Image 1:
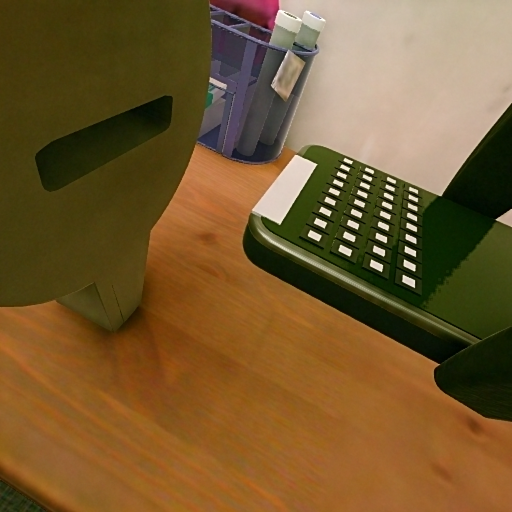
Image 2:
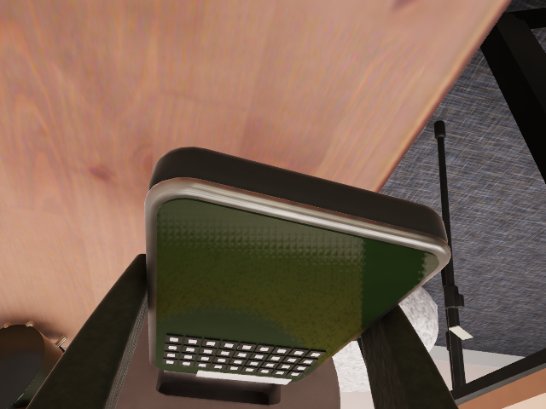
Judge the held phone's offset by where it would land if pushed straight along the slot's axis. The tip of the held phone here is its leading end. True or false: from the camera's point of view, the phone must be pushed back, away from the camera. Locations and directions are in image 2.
True
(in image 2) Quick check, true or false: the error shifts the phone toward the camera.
True
